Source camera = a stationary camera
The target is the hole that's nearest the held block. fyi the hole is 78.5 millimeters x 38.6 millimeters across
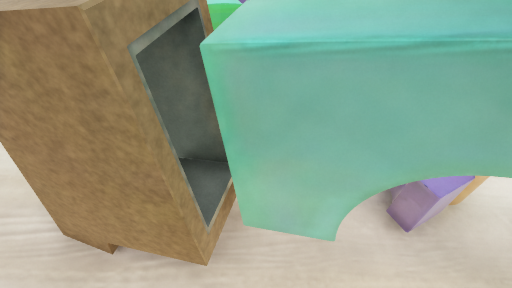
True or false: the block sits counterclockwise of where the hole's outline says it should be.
False.

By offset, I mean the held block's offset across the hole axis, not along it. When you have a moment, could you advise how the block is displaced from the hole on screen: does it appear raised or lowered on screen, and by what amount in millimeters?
Raised, 3 mm
